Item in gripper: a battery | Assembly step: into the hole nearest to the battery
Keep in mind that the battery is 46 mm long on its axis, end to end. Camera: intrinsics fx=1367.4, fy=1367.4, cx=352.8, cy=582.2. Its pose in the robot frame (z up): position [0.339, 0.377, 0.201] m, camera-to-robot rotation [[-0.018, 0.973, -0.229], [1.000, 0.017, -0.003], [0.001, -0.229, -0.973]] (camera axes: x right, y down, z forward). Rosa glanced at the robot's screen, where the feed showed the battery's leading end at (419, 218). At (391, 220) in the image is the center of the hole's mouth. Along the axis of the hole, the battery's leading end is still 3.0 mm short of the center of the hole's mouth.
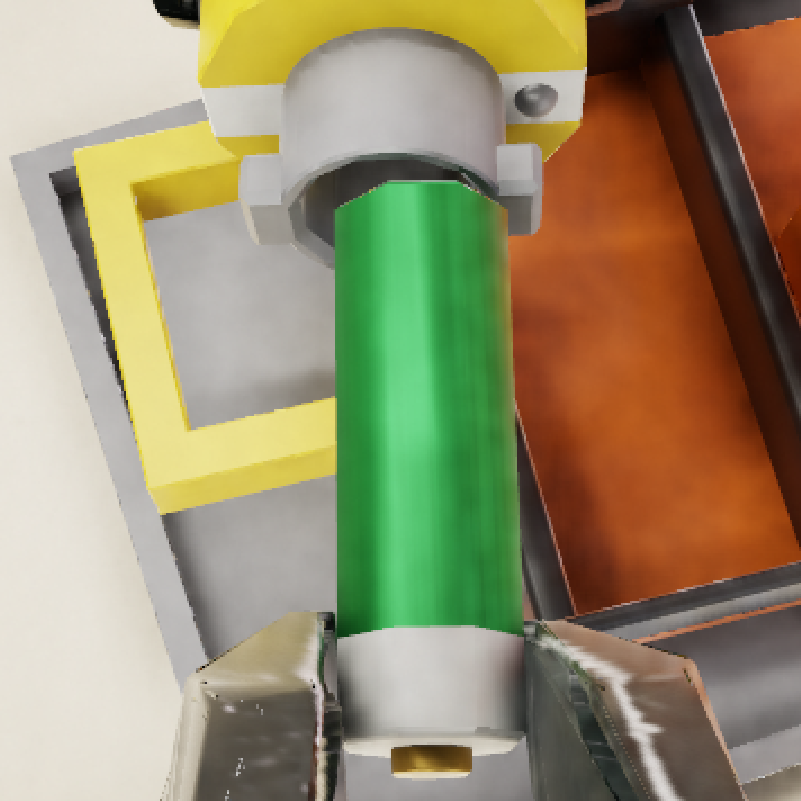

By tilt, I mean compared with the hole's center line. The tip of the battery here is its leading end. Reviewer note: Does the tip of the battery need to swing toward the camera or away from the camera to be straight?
The tip needs to swing 4.9° away from the camera.
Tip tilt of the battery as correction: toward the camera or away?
As correction, the tip should be tilted 4.9° away from the camera.
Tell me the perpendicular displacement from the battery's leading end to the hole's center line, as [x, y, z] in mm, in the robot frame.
[0.4, -2.2, -4.9]
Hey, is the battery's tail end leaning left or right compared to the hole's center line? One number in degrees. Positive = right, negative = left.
+1.4
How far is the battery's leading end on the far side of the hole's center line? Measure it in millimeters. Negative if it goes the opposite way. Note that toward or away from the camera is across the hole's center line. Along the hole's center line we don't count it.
-4.8
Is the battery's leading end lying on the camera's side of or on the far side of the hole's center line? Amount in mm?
4.8 mm to the camera's side
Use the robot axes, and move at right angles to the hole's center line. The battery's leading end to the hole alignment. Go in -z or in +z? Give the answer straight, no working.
-z
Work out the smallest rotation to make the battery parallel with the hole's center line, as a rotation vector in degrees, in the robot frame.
[0, -5, -2]
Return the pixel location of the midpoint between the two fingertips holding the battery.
(426, 651)
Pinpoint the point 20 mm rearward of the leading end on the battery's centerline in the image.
(424, 447)
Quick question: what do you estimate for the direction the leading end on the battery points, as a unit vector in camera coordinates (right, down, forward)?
[-0.01, -0.97, 0.23]
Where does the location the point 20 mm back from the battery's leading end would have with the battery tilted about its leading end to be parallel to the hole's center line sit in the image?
(418, 439)
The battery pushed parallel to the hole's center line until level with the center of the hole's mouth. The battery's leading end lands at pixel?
(419, 188)
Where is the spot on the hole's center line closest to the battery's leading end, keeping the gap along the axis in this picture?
(390, 250)
